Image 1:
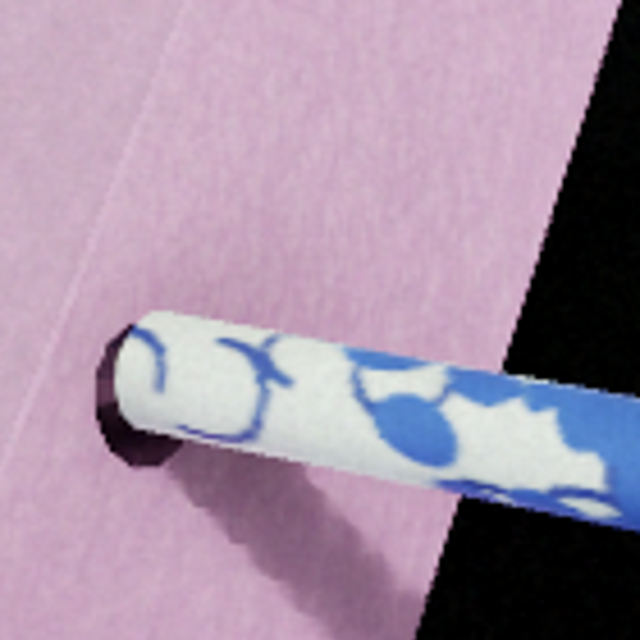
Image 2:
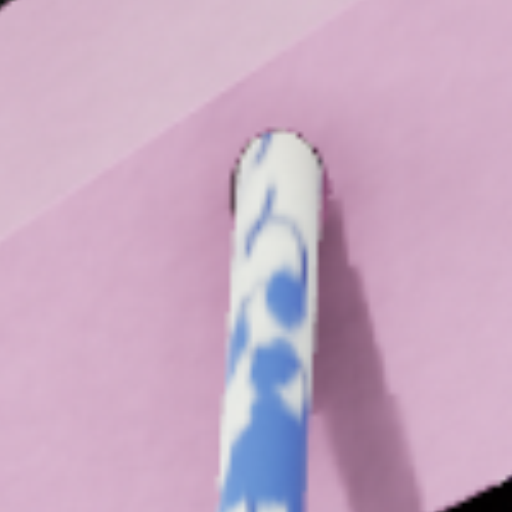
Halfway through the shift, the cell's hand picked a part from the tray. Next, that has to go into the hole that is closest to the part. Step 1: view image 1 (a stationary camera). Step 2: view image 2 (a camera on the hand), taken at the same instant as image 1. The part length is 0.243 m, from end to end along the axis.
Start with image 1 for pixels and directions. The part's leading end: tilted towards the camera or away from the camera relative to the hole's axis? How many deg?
towards, 6°
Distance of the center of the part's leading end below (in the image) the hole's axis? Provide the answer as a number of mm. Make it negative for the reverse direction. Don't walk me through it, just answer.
-2
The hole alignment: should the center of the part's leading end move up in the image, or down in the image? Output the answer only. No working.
down
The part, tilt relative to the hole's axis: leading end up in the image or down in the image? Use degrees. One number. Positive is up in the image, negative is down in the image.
11
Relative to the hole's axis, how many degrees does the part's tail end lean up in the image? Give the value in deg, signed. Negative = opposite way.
-11
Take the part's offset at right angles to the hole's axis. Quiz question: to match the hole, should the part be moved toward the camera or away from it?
Away from it
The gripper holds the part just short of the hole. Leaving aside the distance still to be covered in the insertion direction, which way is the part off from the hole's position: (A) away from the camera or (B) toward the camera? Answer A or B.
B
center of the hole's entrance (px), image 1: (144, 395)
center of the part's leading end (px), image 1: (142, 367)
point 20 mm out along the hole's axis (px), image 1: (402, 385)
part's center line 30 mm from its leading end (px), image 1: (570, 450)
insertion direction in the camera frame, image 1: [-0.81, 0.12, 0.58]
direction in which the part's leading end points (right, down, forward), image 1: [-0.86, -0.08, 0.50]
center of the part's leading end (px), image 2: (280, 171)
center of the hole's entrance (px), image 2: (279, 195)
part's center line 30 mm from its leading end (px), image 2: (264, 460)
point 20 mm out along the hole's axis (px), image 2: (270, 323)
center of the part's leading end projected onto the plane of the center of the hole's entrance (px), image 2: (280, 167)
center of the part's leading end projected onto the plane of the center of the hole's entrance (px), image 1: (133, 368)
